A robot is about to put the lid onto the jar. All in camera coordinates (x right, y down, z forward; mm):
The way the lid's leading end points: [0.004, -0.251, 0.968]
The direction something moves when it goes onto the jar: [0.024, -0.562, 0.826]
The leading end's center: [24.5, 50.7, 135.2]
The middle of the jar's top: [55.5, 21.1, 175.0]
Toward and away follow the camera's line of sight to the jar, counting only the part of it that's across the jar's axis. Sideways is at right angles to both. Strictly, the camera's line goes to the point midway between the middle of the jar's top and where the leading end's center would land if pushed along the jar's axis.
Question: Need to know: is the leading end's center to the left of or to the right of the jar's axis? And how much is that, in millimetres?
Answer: 29.0 mm left
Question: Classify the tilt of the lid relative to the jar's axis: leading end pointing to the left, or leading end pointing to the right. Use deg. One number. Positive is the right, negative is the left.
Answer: -7
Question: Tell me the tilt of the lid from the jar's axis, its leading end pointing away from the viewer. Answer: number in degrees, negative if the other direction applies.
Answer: 19
